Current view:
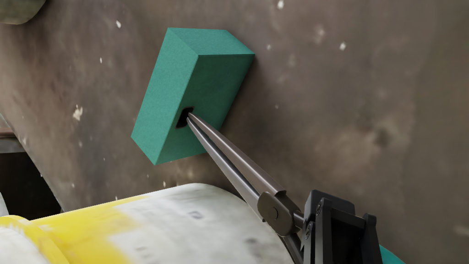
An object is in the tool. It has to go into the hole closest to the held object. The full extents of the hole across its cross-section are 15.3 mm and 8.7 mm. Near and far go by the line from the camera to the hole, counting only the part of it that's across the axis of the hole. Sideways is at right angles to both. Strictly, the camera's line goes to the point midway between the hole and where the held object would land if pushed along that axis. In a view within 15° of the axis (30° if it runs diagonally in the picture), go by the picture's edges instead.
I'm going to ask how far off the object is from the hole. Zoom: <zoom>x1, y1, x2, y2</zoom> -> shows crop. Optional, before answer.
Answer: <zoom>150, 60, 250, 160</zoom>
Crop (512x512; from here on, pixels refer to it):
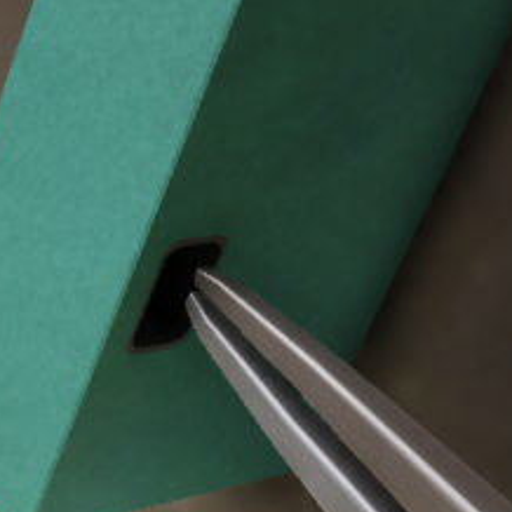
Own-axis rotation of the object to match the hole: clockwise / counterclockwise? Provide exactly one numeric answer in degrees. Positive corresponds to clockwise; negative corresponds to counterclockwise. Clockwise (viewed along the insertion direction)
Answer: -2
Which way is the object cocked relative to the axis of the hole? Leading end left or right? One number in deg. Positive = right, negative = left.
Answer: 0
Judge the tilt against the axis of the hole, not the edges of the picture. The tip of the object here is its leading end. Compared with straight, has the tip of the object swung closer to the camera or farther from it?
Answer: farther
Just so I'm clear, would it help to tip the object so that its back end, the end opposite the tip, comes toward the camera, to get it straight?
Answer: No
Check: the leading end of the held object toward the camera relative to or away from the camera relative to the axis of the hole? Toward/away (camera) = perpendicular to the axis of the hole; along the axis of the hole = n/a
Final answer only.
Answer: Toward
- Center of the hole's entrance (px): (177, 295)
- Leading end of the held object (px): (198, 286)
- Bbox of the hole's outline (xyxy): [128, 240, 226, 350]
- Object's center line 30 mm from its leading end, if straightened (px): (358, 453)
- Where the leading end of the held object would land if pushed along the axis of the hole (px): (174, 262)
